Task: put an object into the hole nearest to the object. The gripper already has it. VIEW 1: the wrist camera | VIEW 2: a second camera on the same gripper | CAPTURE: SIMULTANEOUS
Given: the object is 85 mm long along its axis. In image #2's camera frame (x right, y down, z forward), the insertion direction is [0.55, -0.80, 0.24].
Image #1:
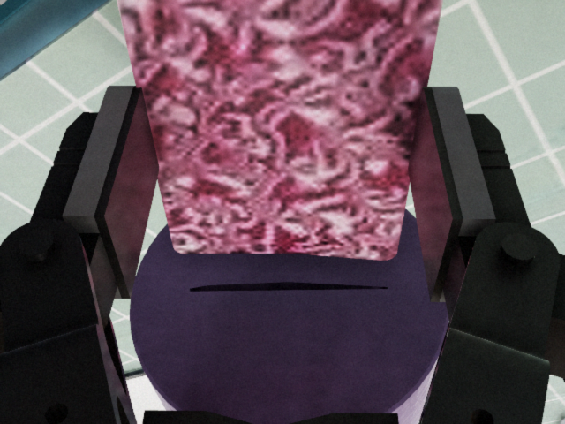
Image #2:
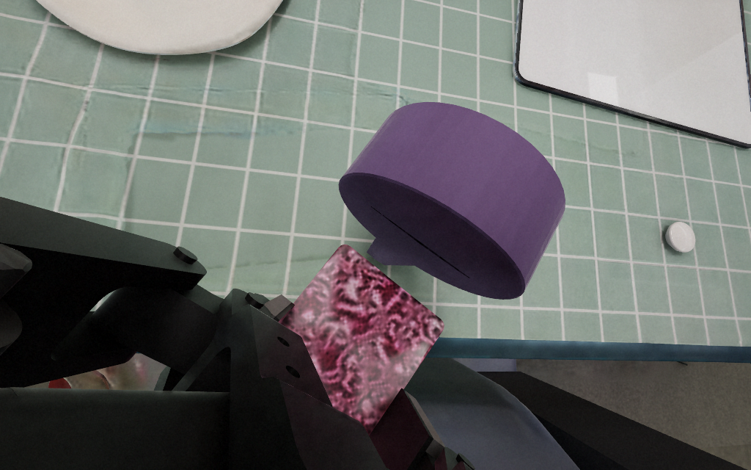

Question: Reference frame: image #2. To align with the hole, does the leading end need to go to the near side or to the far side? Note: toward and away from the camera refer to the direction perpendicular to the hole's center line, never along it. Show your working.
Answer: Image #2: leading end at (395, 282), hole at (420, 243)
Image #1: leading end at (284, 255), hole at (287, 285)
Let g be the gap along the axis, d the offset away from image #2's camera, and s the offset to the right in image #2
s ≈ 0.1 mm
In image #2 it looks 19.5 mm out along the axis: 0.96 g + 0.29 d = 19.5
In image #1 it looks 7.8 mm out along the axis: 0.54 g + 0.84 d - 0.07 s = 7.8
Solving: g = 21.7 mm, d = -4.7 mm
Answer: far side

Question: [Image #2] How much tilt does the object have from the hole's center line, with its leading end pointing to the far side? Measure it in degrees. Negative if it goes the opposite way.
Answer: -3

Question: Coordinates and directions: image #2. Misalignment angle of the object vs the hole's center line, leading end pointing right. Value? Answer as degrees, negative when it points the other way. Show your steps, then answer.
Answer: Leading end at (395, 282)
30 mm back along its center line: (351, 342)
If it were straight, that would be at (355, 346)
The difference has a component of 5.5 px left
At about 2.54 px/mm, that's 5.5 / 2.54 = 2.2 mm
Its tail end leans asin(2.2 / 30) = 4° that way, so its leading end points right
Answer: 4
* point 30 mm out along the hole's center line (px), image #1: (279, 221)
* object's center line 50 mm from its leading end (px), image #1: (281, 95)
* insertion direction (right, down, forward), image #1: [0.07, 0.63, 0.78]
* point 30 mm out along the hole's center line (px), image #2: (384, 300)
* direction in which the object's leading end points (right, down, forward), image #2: [0.61, -0.77, 0.17]
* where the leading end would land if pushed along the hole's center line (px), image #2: (422, 240)
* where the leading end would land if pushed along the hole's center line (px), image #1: (290, 299)
